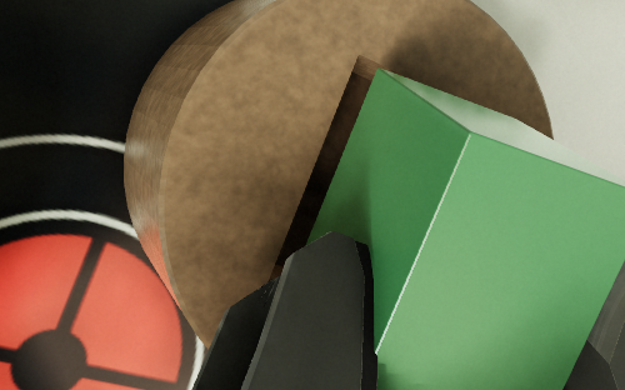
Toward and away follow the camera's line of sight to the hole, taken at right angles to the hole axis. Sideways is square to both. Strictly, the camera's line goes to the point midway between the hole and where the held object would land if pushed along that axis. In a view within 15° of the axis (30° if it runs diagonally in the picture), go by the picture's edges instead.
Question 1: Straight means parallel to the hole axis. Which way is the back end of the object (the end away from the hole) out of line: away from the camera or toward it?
Toward it
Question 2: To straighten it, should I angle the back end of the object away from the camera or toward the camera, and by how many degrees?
Away from the camera, 6 degrees
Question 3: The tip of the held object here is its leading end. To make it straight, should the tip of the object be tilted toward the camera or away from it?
The tip should be tilted 6° toward the camera.
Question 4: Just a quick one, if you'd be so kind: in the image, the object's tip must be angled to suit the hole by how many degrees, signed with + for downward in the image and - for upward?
+13°
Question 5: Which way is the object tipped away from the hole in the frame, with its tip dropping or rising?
rising
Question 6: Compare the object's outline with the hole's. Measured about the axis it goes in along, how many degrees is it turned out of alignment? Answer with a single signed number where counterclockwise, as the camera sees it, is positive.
+4 degrees
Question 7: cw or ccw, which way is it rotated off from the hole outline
ccw
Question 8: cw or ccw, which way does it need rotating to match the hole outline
cw
